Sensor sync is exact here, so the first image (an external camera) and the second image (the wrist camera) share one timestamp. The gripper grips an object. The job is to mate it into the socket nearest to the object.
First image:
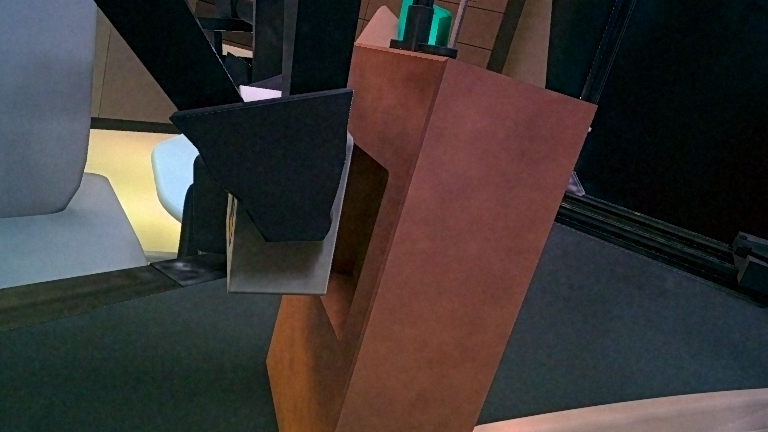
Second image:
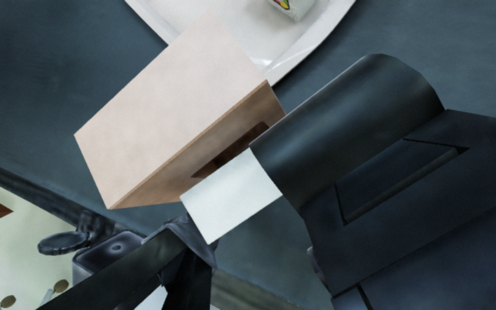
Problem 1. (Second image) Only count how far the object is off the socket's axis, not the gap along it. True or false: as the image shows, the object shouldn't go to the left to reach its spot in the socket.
True
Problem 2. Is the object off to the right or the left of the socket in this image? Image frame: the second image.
The left
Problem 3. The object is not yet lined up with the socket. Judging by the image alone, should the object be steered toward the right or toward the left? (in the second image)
Toward the right
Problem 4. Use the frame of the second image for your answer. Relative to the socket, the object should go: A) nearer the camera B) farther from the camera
B
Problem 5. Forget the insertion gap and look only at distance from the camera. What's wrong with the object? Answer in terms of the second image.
Too close to the camera.
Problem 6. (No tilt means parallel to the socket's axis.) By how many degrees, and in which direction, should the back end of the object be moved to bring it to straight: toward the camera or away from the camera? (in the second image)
7°, toward the camera
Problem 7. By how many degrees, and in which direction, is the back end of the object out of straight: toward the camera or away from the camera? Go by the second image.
7°, away from the camera
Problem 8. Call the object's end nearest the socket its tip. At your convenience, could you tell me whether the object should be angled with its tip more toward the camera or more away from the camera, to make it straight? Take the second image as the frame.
Away
